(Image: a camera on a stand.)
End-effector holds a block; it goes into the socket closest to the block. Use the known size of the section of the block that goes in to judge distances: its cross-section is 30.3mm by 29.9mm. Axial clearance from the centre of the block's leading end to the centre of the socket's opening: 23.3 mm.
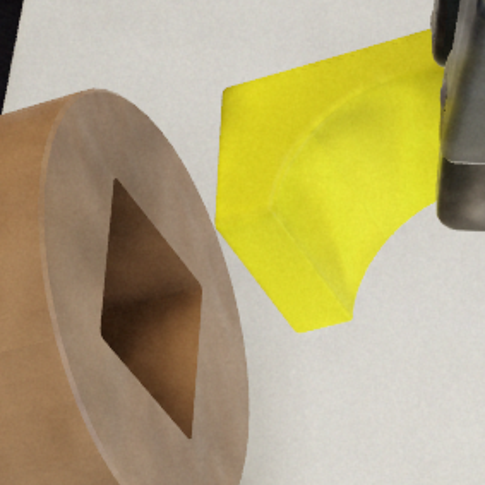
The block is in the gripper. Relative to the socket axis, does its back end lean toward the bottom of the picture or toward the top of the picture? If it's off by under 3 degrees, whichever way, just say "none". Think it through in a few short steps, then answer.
Leading end at (257, 212)
30 mm back along its center line: (431, 162)
If it were straight, that would be at (433, 165)
The difference has a component of 3.8 px toward the top of the picture
At about 6.47 px/mm, that's 3.8 / 6.47 = 0.6 mm
Its back end leans asin(0.6 / 30) = 1° that way, so its leading end points toward the bottom of the picture
So: none
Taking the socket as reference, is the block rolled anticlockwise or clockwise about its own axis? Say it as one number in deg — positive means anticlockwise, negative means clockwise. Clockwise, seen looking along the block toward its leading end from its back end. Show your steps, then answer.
Across its leading end, its midline runs from (253, 285) to (260, 143)
Matched to the socket, that would run from (254, 286) to (259, 141)
So it's rolled about 1° clockwise
So: -1
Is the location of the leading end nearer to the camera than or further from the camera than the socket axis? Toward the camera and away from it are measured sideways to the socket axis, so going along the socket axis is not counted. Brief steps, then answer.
Leading end at (257, 212), socket at (153, 309)
Gap along the axis ≈ 23.3 mm
Pushed straight in, it lands at (127, 246)
Its miss has a component of 9.3 px nearer to the camera
Scale that way ≈ 2.42 px/mm
Offset = 9.3 / 2.42 = 3.8 mm
So: nearer
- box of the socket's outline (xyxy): [99, 173, 202, 444]
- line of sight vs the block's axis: 69 degrees
